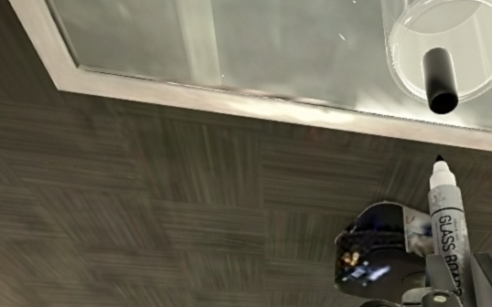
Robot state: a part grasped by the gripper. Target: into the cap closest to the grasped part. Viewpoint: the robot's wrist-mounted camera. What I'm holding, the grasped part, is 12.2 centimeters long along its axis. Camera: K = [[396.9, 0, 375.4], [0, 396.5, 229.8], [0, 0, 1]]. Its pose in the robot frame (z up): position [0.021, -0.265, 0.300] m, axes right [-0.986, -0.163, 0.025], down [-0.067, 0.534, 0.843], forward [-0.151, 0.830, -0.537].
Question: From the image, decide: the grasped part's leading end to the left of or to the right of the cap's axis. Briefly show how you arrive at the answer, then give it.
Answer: Leading end at [438, 155], cap at [443, 103]
Gap along the axis ≈ 30.1 mm
Pushed straight in, it lands at [433, 115]
Its miss has a component of 12.4 px to the left
Scale that way ≈ 1.86 px/mm
Offset = 12.4 / 1.86 = 6.7 mm
Answer: Left
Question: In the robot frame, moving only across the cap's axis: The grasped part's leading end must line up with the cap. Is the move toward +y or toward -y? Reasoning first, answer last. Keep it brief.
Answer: Move to the right ≈ 6.7 mm, along [-0.91, -0.41, 0.00]
Move away from the viewer ≈ -6.7 mm, along [-0.41, 0.91, 0.00]
y: 6.7 × -0.41 + -6.7 × 0.91 = -8.8 mm
Answer: -y
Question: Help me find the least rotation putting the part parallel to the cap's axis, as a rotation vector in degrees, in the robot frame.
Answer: [3, 1, 0]
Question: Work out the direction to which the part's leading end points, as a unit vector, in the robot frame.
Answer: [0.01, -0.05, -1.00]
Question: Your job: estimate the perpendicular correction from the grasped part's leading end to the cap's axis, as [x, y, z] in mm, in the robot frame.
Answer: [-3.4, -8.8, 0.0]
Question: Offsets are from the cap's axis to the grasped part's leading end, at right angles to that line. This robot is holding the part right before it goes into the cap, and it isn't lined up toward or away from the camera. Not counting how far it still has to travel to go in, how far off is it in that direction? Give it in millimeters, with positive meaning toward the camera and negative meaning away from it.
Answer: -6.7 mm
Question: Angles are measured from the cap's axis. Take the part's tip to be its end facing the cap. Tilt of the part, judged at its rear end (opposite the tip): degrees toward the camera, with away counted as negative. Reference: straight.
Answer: -3°
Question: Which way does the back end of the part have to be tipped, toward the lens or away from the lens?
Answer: Toward the lens
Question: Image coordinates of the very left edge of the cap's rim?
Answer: [431, 106]
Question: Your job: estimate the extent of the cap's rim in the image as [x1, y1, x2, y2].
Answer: [431, 93, 456, 113]
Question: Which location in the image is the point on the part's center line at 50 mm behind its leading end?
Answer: [450, 240]
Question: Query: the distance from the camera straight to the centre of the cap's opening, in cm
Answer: 22.8 cm
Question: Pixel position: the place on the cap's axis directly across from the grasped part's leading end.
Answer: [450, 143]
